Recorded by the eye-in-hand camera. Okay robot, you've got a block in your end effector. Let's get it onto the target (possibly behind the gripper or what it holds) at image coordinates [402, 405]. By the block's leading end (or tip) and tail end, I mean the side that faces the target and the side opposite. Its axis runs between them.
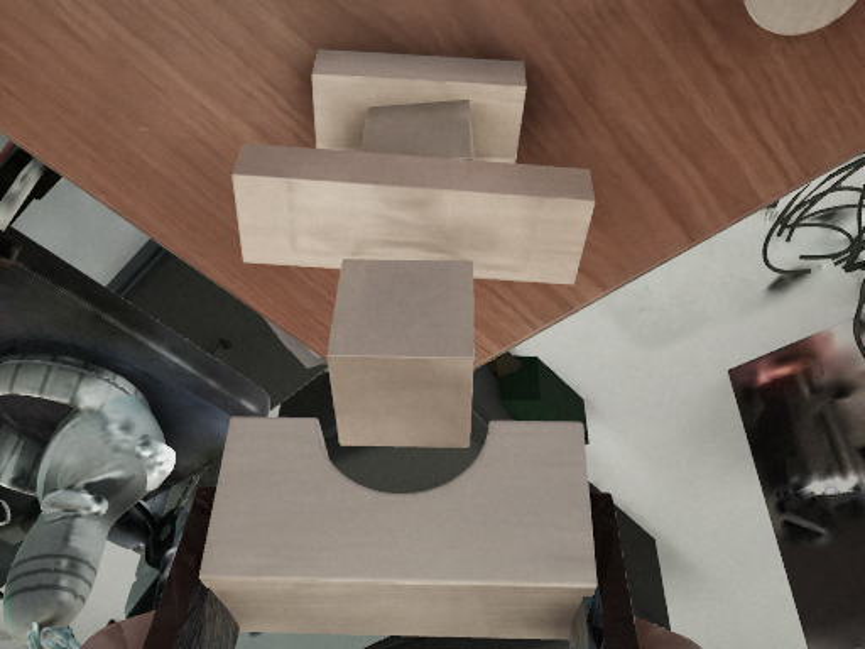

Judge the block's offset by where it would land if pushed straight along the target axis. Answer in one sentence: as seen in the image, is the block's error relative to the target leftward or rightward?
Its error is rightward.
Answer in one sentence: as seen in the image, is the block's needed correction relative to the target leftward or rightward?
Its needed correction is leftward.
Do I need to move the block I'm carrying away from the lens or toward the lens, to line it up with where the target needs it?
I need to move it away from the lens.
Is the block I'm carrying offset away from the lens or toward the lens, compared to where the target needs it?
It's offset toward the lens.
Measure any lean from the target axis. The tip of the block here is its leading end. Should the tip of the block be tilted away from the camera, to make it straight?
Yes
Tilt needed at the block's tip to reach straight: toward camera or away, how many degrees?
Away, 9°
